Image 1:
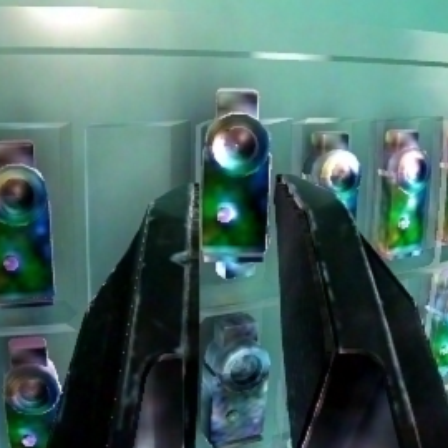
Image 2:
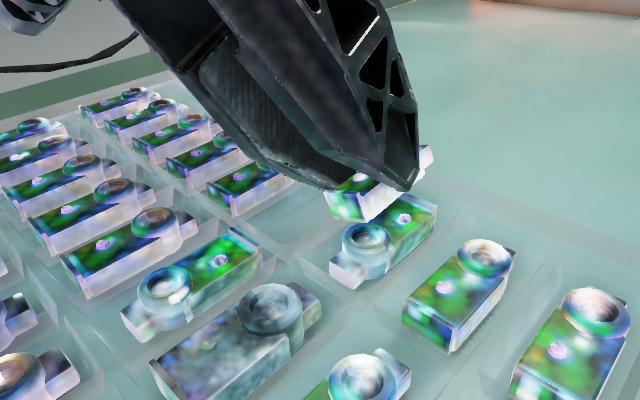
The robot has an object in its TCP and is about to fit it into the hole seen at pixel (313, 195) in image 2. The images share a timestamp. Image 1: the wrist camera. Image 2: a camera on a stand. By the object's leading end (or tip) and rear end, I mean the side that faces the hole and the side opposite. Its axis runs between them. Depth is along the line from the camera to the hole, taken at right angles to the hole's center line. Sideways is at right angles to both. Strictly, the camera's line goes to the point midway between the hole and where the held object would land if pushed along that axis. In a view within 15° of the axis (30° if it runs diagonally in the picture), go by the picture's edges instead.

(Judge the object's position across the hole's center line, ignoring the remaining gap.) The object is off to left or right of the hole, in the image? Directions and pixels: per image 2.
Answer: Right

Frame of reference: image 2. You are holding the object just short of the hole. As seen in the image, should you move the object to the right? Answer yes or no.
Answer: No

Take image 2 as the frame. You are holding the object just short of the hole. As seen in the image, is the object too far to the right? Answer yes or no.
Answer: Yes

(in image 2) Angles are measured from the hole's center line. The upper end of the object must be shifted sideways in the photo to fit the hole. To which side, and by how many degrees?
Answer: Right, 18°

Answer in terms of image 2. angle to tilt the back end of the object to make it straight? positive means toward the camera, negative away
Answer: +11°

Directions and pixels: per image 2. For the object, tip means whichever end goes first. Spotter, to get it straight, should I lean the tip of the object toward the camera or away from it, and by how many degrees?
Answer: Away from the camera, 11°

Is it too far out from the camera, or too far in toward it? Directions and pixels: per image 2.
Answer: Too far in toward the camera, 5 mm.

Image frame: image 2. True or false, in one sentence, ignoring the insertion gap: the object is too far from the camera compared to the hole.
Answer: False, it is not too far from the camera.

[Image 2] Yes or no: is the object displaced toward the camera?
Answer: Yes
